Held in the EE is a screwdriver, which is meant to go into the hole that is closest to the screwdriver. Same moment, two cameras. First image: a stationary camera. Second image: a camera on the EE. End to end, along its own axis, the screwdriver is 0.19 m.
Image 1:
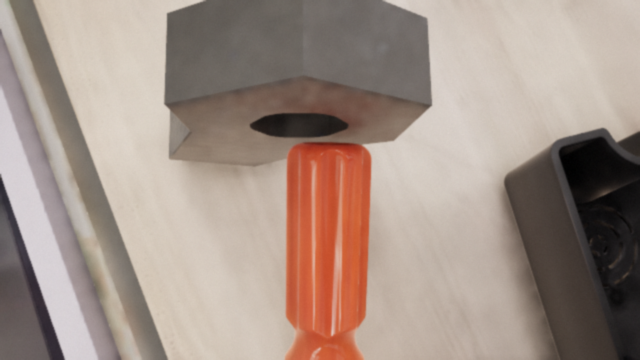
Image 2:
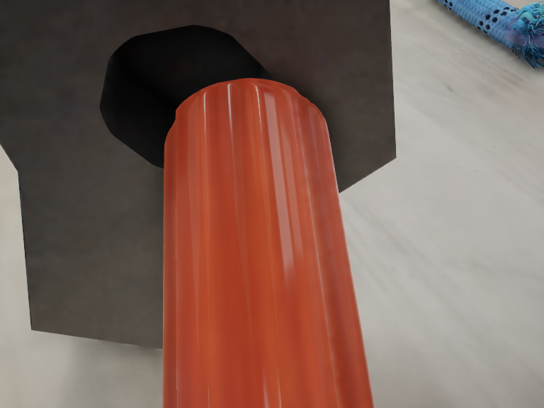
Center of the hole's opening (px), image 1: x=299, y=126
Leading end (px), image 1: x=329, y=143
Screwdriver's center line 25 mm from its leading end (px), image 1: x=327, y=214
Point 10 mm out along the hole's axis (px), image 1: x=299, y=155
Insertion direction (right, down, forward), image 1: [-0.02, -0.99, 0.13]
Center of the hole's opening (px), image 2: x=189, y=105
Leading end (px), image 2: x=244, y=120
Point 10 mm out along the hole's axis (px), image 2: x=186, y=137
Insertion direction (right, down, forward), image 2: [-0.06, -0.69, 0.72]
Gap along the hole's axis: 5.4 mm
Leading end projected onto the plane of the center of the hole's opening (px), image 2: x=244, y=104
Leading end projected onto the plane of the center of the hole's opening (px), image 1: x=329, y=128
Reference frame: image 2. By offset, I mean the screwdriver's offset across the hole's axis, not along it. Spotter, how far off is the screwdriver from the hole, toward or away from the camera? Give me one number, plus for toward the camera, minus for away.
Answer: +0.8 mm
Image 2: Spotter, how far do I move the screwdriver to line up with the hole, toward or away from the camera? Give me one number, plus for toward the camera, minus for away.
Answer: -0.8 mm
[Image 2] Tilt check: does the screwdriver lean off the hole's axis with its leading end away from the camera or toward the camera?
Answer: Toward
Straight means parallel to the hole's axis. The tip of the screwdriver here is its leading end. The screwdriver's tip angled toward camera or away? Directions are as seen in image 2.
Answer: toward
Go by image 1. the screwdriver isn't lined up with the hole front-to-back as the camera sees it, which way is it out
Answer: back, away from the camera
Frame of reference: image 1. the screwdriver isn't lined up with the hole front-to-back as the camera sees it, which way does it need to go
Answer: forward, toward the camera
